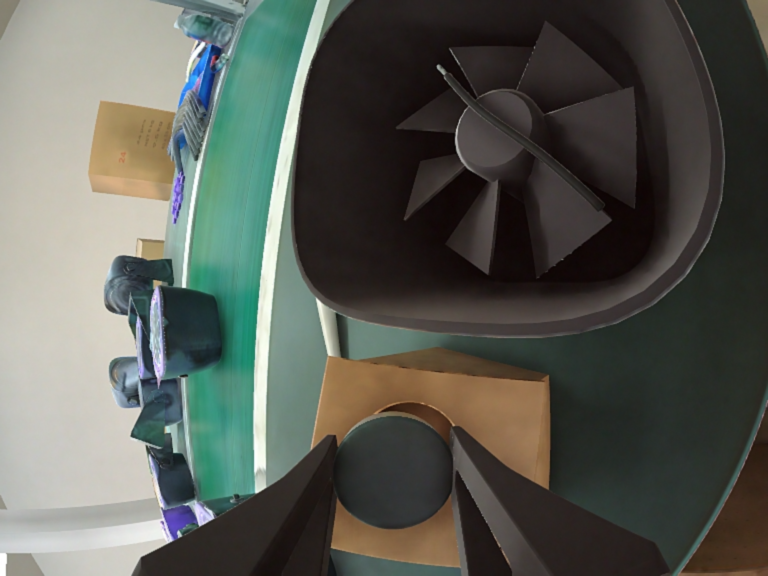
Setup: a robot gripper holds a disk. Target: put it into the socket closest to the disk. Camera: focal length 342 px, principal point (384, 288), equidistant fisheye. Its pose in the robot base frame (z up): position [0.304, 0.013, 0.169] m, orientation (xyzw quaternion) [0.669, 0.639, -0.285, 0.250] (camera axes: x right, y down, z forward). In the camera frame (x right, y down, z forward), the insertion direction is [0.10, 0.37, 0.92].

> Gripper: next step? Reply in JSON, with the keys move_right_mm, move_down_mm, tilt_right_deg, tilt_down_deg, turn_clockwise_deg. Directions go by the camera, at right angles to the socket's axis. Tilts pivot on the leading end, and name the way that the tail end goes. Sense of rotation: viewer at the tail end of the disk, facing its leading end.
{"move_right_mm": 5.2, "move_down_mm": -2.9, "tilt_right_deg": -5, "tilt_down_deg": -7, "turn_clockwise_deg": 0}
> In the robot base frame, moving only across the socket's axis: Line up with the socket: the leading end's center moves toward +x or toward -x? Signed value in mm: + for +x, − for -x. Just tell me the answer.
-2.8
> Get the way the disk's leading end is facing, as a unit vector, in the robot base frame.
[0.19, -0.68, -0.70]
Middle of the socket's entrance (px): (408, 454)
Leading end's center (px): (392, 464)
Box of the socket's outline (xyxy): [354, 401, 462, 505]
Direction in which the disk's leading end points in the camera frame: [0.01, 0.25, 0.97]
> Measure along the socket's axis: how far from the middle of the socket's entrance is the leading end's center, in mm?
Unclear from nearly end-on: probably 3 to 17 mm. A side view would settle it.
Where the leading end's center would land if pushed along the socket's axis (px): (394, 461)
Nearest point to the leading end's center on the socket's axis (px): (407, 456)
